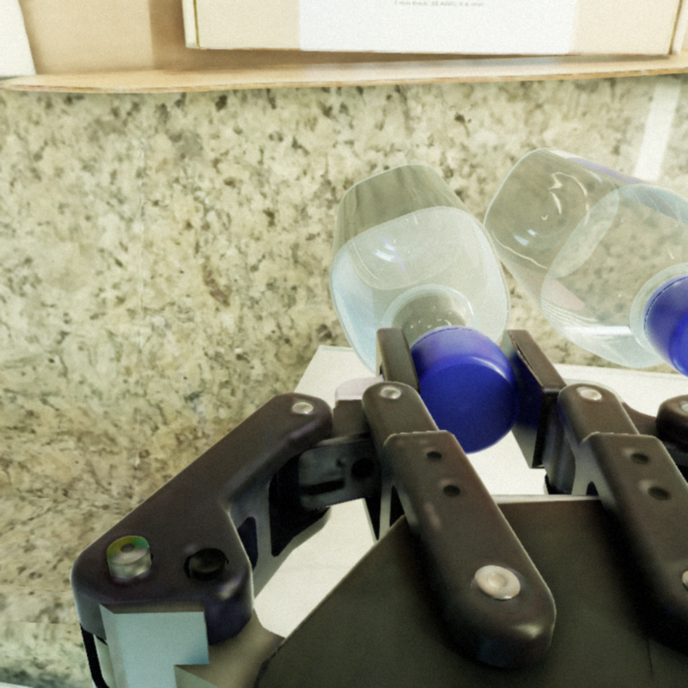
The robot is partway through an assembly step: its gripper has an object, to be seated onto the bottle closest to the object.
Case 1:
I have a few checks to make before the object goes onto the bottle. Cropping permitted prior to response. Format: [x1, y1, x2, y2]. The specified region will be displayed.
[370, 270, 550, 450]
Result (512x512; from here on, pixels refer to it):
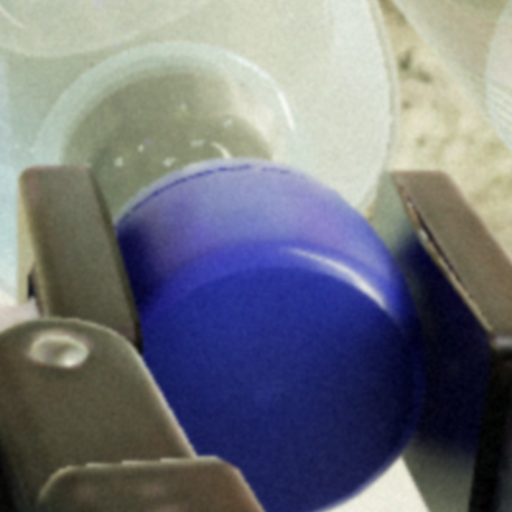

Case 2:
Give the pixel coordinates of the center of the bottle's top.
(192, 243)

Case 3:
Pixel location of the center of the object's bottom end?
(228, 287)

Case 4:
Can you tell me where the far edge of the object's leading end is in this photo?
(265, 406)

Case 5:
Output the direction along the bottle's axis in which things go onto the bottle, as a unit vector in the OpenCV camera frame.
[0.01, -0.41, 0.91]

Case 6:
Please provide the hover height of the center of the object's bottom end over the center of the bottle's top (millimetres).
17 mm

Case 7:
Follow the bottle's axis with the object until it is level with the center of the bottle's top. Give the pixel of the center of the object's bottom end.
(206, 217)

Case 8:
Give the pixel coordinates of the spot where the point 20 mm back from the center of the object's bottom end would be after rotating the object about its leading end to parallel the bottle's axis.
(261, 388)

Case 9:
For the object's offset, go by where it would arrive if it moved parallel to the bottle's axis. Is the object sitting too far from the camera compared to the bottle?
No

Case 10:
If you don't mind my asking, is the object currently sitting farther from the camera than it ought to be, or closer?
closer

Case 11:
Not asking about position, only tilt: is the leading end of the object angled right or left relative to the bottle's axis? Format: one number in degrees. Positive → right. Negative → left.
-1

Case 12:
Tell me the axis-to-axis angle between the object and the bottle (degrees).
1 degree
